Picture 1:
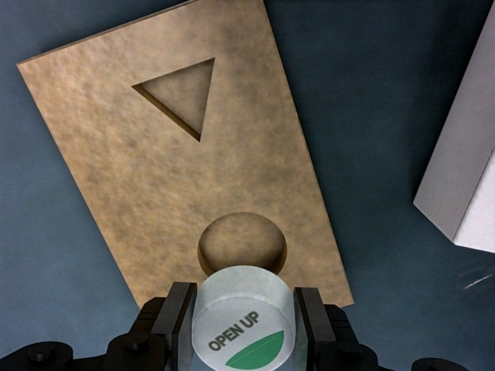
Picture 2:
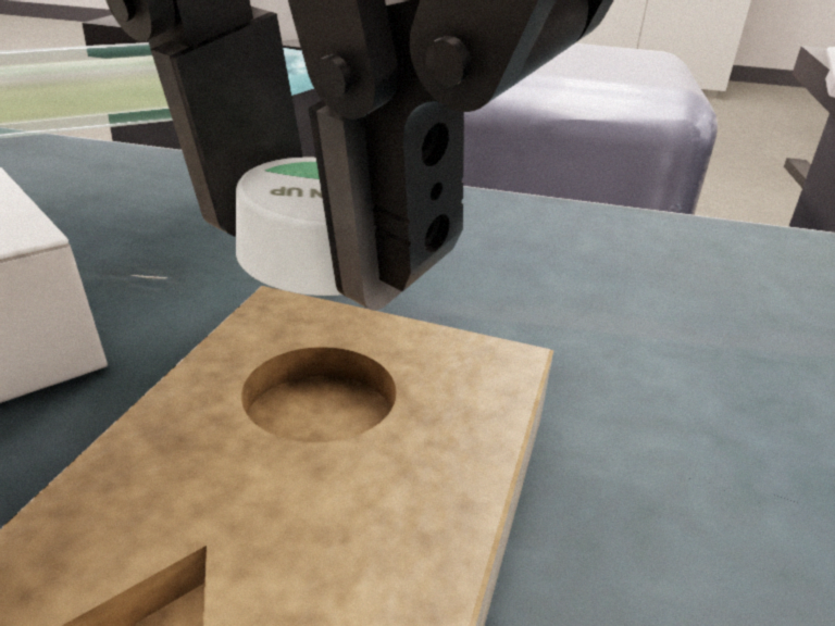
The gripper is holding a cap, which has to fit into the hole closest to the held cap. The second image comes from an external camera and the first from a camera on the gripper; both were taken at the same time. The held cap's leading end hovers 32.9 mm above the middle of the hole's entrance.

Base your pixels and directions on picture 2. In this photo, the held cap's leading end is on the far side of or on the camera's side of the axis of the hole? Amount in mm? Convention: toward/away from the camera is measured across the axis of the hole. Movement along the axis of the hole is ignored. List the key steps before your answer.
Picture 2: leading end at (318, 253), hole at (319, 390)
Picture 1: leading end at (244, 307), hole at (242, 252)
Let g be the gap along the axis, d the offset away from picture 2's camera, and s the offset to the right in picture 2
s ≈ 0.2 mm
In picture 2 it looks 26.3 mm out along the axis: 0.79 g + 0.61 d = 26.3
In picture 1 it looks 0.2 mm across the axis (right is positive): 0.67 d - 0.74 s = 0.2
Solving: g = 32.9 mm, d = 0.5 mm
Answer: 0.5 mm to the far side
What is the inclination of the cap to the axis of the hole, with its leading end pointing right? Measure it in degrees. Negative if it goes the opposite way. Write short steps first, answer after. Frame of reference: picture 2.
Leading end at (318, 253)
10 mm back along its center line: (320, 206)
If it were straight, that would be at (317, 205)
The difference has a component of 3.1 px right
At about 5.43 px/mm, that's 3.1 / 5.43 = 0.6 mm
Its tail end leans asin(0.6 / 10) = 3° that way, so its leading end points left
Answer: -3
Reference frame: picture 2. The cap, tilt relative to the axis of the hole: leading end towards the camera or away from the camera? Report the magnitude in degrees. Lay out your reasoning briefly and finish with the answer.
If it were straight, the cap would be seen about 63° from end-on
It's seen about 61° from end-on
Its tail end leans 63 - 61 = 2° towards the camera, so its leading end points away from the camera
Answer: 2 degrees away
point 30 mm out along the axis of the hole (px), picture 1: (243, 300)
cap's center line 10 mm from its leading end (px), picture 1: (243, 329)
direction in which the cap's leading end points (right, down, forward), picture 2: [-0.12, 0.83, 0.54]
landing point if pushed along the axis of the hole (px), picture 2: (320, 388)
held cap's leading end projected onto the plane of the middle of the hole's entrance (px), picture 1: (243, 253)
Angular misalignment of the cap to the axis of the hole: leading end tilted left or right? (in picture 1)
right
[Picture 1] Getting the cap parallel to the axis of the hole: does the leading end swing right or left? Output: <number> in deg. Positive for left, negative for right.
4
